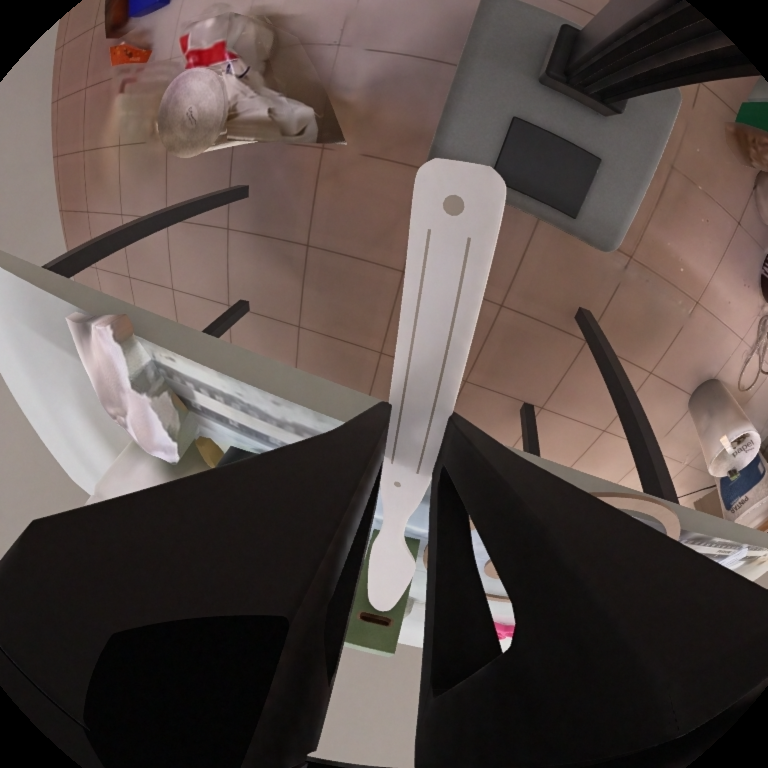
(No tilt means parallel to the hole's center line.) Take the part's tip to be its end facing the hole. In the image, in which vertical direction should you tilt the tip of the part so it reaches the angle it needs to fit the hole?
Up
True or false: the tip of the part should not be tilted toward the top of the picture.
False
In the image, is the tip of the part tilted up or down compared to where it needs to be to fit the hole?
down
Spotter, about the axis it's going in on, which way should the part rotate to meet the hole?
Counterclockwise
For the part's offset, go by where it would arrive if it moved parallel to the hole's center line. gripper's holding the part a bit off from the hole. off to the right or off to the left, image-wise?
to the right
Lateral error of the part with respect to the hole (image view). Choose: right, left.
Right
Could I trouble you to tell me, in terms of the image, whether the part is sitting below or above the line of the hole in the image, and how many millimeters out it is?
Above, 4.2 mm
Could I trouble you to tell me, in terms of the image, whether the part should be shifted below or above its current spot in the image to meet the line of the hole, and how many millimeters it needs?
Below, 4.2 mm
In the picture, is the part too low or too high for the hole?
It's too high in the picture.
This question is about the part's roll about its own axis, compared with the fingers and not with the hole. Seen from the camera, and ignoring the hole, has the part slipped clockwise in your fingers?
Yes
